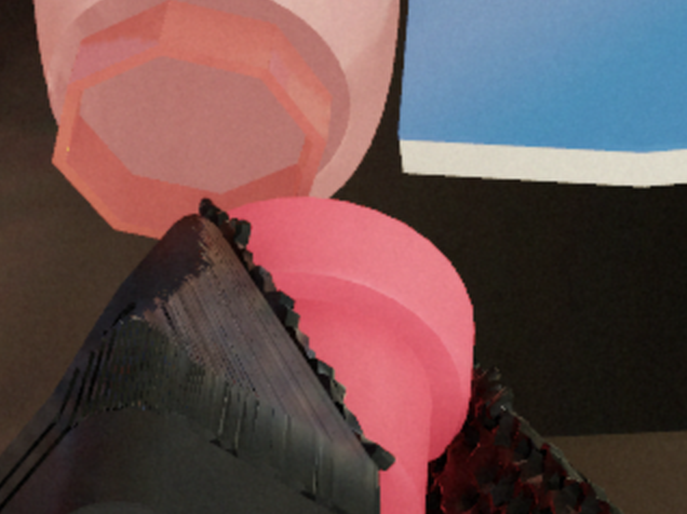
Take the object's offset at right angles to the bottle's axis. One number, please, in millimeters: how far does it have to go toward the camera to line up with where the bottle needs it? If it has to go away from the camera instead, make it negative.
+17.1 mm
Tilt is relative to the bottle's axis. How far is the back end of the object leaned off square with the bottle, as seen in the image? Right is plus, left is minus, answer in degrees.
-2°
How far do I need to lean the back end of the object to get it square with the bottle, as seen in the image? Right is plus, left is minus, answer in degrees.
2°
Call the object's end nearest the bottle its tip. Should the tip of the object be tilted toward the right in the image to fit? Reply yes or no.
no
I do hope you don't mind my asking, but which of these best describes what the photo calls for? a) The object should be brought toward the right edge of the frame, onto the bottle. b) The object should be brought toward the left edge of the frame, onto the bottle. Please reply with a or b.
b
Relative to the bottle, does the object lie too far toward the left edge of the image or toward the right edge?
It lies too far toward the right edge.
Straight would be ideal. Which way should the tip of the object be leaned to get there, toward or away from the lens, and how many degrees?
Toward the lens, 5°
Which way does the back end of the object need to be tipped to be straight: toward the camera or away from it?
The back end needs to be tipped away from the camera.
